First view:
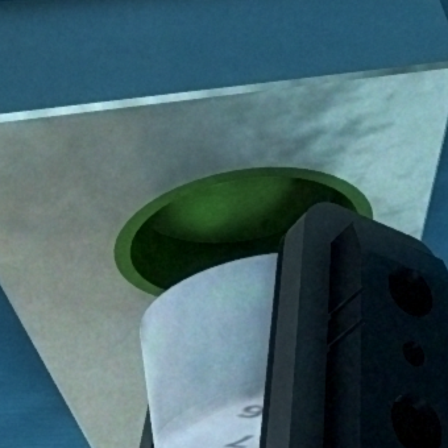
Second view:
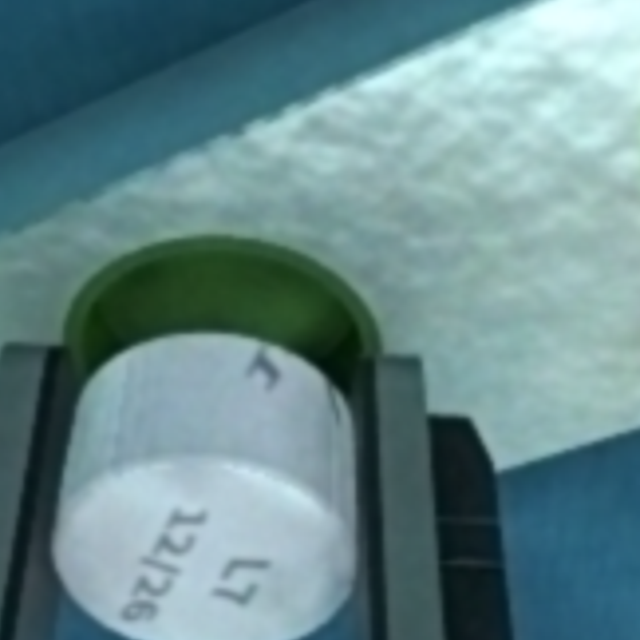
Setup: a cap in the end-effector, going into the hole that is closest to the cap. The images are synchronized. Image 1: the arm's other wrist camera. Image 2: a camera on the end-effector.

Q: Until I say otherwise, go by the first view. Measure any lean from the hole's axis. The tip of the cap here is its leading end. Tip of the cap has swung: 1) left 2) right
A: 1
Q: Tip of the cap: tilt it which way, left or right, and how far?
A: 2° to the right
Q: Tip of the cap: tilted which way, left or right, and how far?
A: 2° to the left
